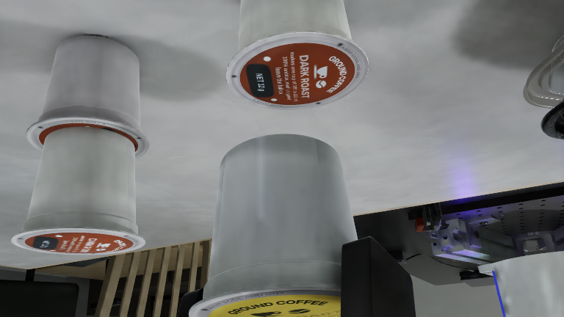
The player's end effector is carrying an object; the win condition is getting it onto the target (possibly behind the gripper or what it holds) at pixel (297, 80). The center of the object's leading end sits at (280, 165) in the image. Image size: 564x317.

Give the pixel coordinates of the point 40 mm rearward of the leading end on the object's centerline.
(287, 296)

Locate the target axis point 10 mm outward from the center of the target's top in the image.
(299, 105)

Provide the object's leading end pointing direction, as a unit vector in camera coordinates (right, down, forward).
[-0.05, -0.86, 0.52]

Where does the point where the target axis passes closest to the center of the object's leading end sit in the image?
(304, 174)

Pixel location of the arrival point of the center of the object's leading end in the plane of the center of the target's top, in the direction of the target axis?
(274, 67)

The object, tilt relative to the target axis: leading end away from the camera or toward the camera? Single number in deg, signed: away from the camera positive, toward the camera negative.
9.3

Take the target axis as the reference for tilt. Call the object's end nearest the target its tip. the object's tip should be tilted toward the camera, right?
yes

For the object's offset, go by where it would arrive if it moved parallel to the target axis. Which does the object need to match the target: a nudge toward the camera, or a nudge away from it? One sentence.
It needs a nudge away from the camera.
